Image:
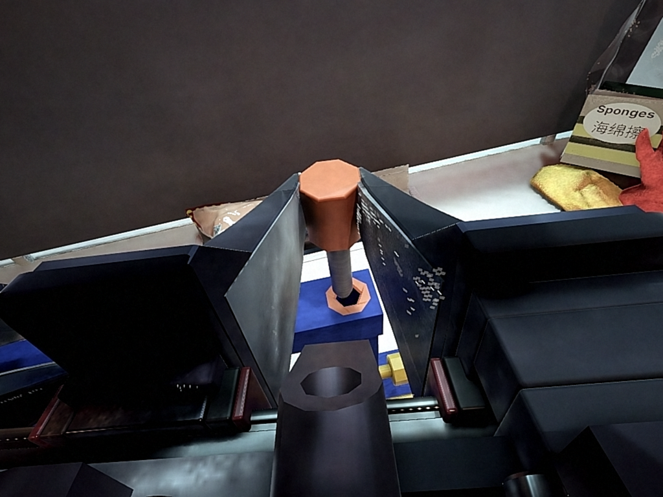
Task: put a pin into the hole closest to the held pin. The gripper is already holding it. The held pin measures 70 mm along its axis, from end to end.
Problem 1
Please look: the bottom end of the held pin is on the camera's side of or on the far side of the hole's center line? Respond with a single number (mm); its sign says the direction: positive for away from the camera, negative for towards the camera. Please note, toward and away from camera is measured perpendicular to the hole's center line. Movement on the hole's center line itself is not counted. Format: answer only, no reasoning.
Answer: -4
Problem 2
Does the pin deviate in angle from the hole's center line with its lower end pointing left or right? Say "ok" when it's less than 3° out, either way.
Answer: ok
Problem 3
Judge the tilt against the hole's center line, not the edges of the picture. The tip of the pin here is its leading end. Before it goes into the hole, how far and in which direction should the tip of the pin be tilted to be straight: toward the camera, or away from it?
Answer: 3° toward the camera
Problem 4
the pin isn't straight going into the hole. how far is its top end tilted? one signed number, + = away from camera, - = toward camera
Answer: -3°
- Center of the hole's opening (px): (347, 295)
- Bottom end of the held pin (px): (343, 292)
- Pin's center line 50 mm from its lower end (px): (334, 221)
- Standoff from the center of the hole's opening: 9 mm
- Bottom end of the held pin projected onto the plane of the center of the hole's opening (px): (344, 303)
